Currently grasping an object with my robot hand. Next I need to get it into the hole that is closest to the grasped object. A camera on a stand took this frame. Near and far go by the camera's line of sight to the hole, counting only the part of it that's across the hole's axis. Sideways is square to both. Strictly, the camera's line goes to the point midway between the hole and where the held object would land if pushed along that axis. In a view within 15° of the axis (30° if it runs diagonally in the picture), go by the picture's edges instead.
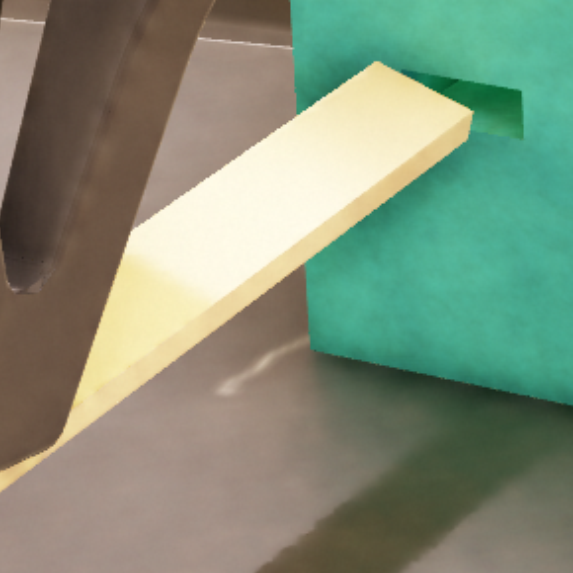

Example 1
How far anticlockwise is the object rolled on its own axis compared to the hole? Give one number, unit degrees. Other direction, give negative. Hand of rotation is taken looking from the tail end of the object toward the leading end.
-16
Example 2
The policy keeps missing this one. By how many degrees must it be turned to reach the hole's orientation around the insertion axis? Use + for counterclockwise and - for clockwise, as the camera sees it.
16°
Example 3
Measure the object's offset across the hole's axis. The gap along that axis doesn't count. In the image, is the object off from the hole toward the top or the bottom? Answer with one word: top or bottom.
top
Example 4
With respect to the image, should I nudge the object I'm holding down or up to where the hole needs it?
down
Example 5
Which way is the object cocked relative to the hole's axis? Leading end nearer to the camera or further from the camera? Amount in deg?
1 degree nearer
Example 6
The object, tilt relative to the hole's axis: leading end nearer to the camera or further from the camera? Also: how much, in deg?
1 degree nearer
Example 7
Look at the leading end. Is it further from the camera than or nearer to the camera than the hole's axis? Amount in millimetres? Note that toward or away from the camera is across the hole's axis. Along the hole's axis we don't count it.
1.4 mm further
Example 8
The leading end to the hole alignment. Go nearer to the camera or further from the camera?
Nearer
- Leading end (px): [423, 98]
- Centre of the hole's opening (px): [462, 104]
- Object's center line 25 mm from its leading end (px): [274, 205]
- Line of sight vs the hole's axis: 37 degrees
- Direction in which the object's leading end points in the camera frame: [0.50, -0.45, 0.74]
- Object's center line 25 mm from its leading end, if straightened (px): [276, 200]
